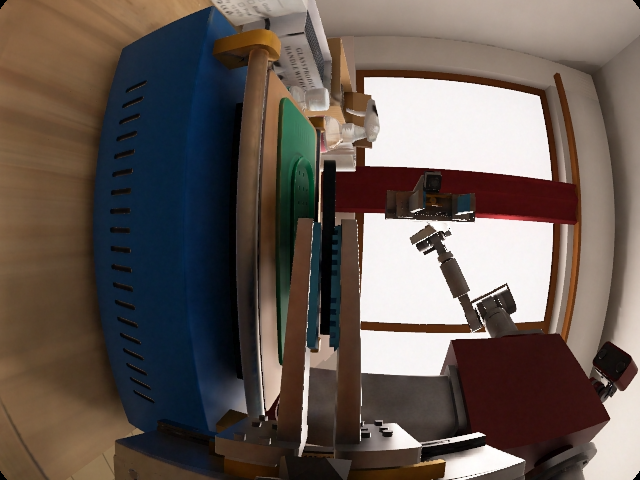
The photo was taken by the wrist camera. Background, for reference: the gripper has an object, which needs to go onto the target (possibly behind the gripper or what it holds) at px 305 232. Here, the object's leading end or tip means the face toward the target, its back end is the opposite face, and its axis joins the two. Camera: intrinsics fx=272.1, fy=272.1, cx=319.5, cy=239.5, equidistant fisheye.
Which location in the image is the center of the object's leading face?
(326,233)
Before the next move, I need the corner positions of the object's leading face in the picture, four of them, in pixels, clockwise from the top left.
(323,156), (329,187), (328,262), (319,340)
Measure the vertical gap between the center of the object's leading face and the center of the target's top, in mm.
16
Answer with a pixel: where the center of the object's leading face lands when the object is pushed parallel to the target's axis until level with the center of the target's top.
(303,232)
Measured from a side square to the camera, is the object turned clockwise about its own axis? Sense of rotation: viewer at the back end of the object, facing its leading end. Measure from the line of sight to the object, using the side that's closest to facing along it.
no
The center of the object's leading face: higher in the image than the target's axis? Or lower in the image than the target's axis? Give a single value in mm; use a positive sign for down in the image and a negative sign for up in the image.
0
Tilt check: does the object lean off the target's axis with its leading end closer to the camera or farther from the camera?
closer
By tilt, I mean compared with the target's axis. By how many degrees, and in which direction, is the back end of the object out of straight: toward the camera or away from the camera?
9°, away from the camera
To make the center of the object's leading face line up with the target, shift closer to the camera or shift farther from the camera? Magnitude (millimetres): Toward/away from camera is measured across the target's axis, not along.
Unclear from this view: probably between 3 mm closer and 9 mm farther. I'd look again from closer, or from another side.
